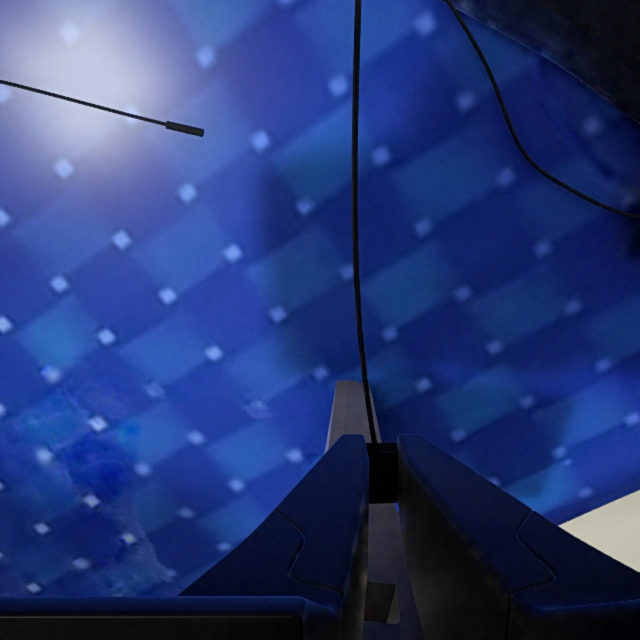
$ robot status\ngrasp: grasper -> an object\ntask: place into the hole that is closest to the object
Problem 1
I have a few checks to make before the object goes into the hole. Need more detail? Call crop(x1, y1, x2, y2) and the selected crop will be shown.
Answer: crop(230, 300, 570, 640)
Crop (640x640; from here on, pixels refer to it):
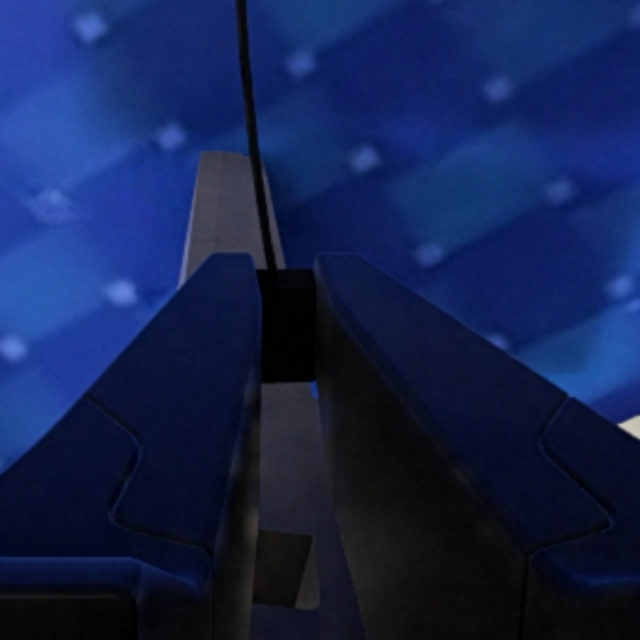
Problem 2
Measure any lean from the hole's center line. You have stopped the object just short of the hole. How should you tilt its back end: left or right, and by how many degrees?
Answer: Right, 10°
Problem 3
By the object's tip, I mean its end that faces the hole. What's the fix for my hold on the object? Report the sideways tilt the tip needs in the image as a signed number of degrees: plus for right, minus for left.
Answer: -10°
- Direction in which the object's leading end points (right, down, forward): [0.02, 0.94, 0.33]
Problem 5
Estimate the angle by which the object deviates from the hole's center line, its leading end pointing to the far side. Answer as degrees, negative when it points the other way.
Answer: -3
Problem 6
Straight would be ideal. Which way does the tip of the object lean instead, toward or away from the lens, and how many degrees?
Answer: Toward the lens, 3°
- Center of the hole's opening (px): [251, 564]
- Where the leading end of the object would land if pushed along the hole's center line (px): [255, 493]
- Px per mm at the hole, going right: 10.5
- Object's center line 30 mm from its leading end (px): [288, 91]
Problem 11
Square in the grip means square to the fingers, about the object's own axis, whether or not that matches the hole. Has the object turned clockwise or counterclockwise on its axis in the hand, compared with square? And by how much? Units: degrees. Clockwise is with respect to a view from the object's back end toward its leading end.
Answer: Counterclockwise, 2°
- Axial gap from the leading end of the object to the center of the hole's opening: 16.0 mm
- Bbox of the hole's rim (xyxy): [185, 522, 319, 609]
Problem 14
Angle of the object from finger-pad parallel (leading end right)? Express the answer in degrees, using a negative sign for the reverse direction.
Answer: 0
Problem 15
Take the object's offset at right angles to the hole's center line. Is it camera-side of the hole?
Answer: No.
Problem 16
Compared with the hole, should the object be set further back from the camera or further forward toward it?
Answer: Further forward
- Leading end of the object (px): [282, 375]
